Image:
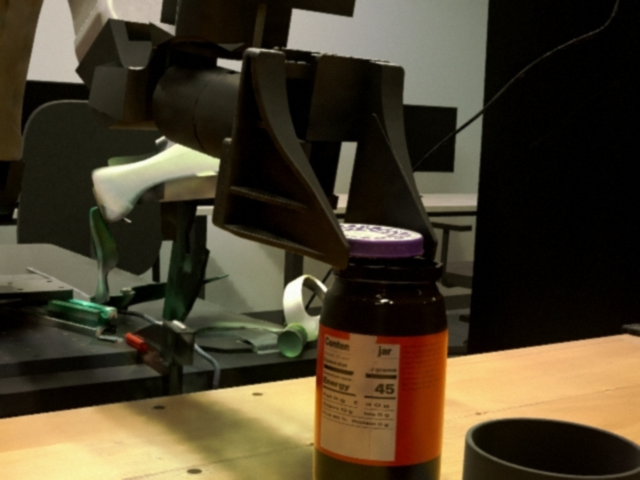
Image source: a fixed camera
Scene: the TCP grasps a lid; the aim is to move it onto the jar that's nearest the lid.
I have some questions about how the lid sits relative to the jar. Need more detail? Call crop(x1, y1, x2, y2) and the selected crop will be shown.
crop(240, 100, 490, 350)
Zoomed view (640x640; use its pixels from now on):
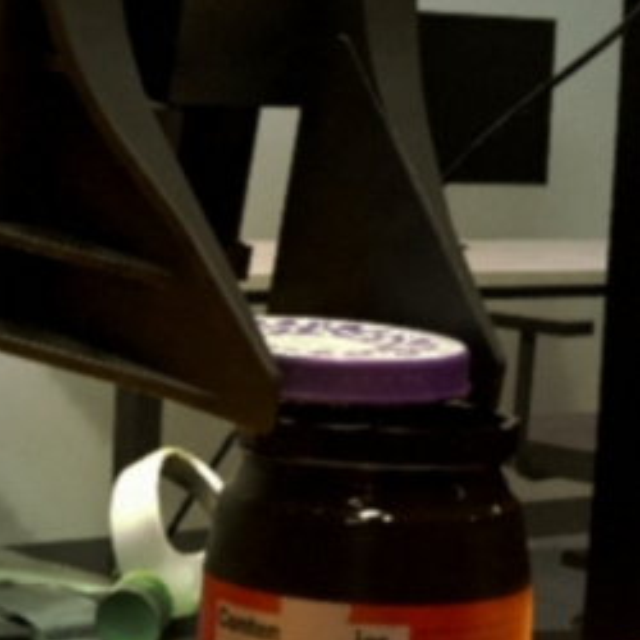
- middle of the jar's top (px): (377, 412)
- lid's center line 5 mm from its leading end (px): (315, 356)
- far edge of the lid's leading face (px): (317, 358)
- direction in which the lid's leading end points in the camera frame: [-0.06, 0.99, 0.14]
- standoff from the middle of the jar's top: 6.0 mm
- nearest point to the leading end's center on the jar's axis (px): (379, 384)
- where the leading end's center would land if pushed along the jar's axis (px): (312, 407)
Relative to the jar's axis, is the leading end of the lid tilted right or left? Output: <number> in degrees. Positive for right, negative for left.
-1
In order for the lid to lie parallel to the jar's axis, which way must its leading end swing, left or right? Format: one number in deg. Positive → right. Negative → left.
1
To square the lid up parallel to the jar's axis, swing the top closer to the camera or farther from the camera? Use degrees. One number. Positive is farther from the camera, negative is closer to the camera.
2
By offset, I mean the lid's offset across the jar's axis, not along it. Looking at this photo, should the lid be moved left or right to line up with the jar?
It should be moved right.
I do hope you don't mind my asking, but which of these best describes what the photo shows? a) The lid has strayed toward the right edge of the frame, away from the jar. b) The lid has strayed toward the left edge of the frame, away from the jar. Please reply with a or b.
b
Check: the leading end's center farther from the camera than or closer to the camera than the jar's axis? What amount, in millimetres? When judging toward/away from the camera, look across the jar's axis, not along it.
Unclear from this view: probably between 12.0 mm closer and 6.0 mm farther. I'd look again from closer, or from another side.
